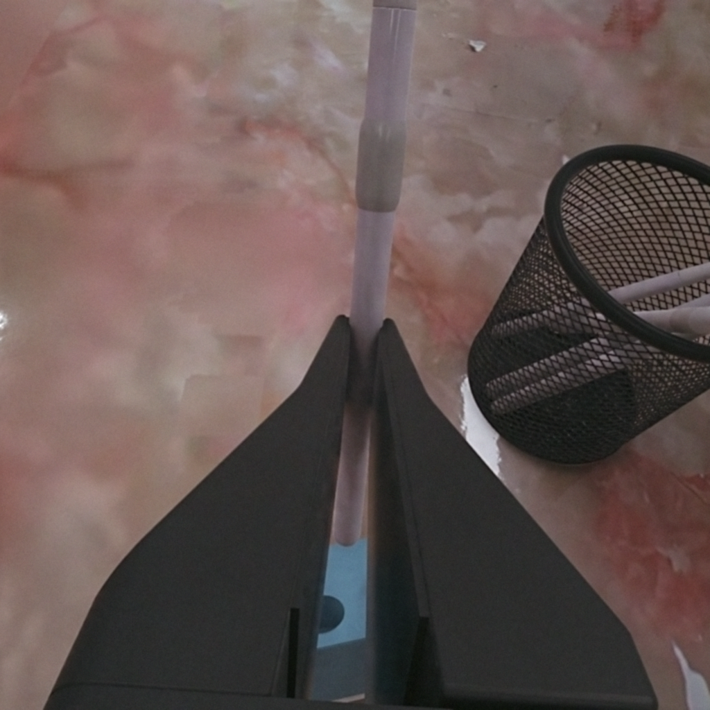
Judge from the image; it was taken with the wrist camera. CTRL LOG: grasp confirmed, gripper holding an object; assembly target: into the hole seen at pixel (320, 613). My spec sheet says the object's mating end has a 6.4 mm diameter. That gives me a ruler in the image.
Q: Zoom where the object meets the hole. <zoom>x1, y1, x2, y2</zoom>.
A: <zoom>190, 440, 460, 710</zoom>
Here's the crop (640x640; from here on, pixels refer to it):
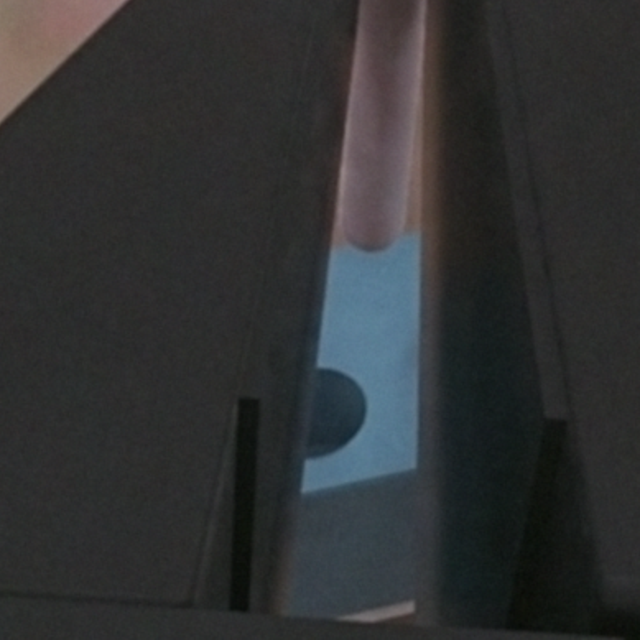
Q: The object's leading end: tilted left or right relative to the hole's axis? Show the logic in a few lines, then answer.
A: Leading end at (369,243)
20 mm back along its center line: (384,79)
If it were straight, that would be at (347,77)
The difference has a component of 36.0 px right
At about 10.81 px/mm, that's 36.0 / 10.81 = 3.3 mm
Its tail end leans asin(3.3 / 20) = 9° that way, so its leading end points left
Final answer: left
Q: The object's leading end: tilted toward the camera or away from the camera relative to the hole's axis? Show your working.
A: If it were straight, the object would be seen about 48° from end-on
It's seen about 47° from end-on
Its tail end leans 48 - 47 = 1° toward the camera, so its leading end points away from the camera
Final answer: away
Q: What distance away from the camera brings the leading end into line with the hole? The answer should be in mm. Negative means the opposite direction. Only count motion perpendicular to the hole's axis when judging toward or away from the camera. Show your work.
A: Leading end at (369,243), hole at (310,411)
Gap along the axis ≈ 17.5 mm
Pushed straight in, it lands at (386,374)
Its miss has a component of 23.9 px away from the camera
Scale that way ≈ 7.66 px/mm
Offset = 23.9 / 7.66 = 3.1 mm
Final answer: -3.1
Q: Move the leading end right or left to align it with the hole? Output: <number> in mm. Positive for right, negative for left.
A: -8.2
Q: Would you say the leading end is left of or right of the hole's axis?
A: right
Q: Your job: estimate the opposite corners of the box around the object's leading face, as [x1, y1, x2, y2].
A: [342, 224, 396, 263]
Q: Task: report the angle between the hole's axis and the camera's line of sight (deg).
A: 43
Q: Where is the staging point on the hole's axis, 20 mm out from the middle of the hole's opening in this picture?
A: (286,260)
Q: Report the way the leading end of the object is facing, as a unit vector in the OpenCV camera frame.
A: [-0.08, 0.89, 0.44]
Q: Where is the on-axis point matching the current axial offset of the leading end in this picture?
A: (289,280)
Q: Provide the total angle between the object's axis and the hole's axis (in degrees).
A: 10
